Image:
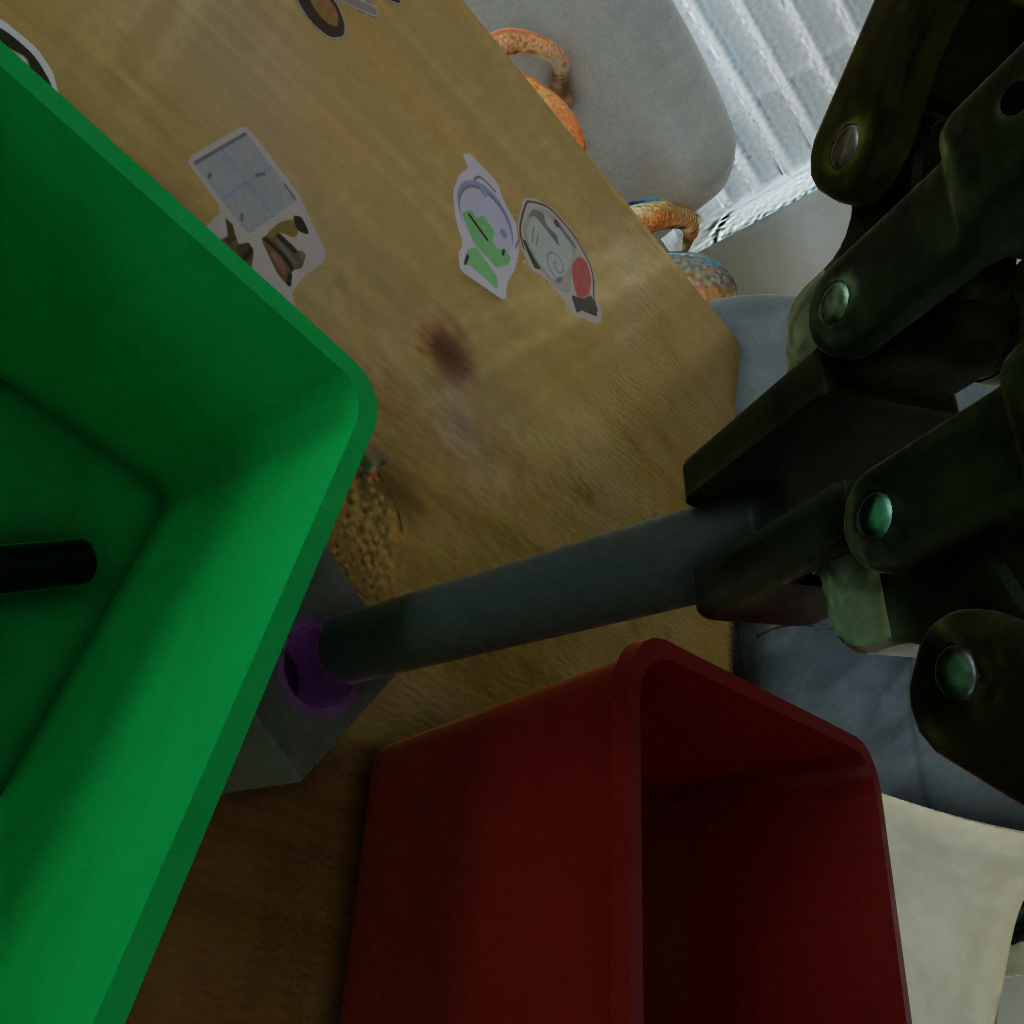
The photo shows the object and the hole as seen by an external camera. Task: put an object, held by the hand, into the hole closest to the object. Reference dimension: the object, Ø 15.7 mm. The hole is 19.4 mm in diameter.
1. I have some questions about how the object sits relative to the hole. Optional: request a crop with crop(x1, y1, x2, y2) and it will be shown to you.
crop(230, 470, 560, 800)
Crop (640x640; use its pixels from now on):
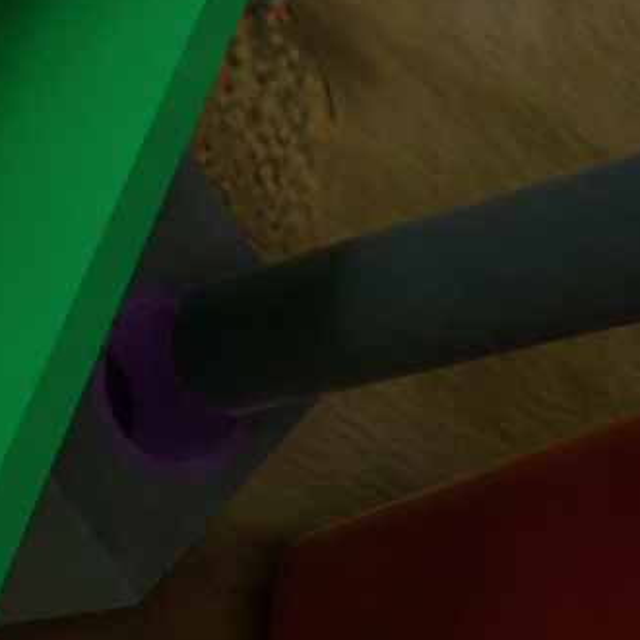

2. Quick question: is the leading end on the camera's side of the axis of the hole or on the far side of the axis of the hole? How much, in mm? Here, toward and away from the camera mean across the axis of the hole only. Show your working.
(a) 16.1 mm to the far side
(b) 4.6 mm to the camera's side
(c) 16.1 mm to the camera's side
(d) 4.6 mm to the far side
Leading end at (216, 349), hole at (176, 378)
Gap along the axis ≈ 2.6 mm
Pushed straight in, it lands at (202, 353)
Its miss has a component of 31.7 px away from the camera
Scale that way ≈ 6.91 px/mm
Offset = 31.7 / 6.91 = 4.6 mm
=> d

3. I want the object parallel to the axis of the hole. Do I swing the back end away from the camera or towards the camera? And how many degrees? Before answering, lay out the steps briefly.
If it were straight, the object would be seen about 39° from end-on
It's seen about 41° from end-on
Its back end leans 41 - 39 = 2° away from the camera, so its leading end points towards the camera
=> Towards, 2°

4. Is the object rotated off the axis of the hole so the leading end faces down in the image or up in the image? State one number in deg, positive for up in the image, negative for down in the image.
1

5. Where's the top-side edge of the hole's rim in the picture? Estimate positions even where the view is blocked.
(155, 296)

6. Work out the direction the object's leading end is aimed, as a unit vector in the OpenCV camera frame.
[-0.76, 0.27, 0.59]

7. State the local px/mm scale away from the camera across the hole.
7.0
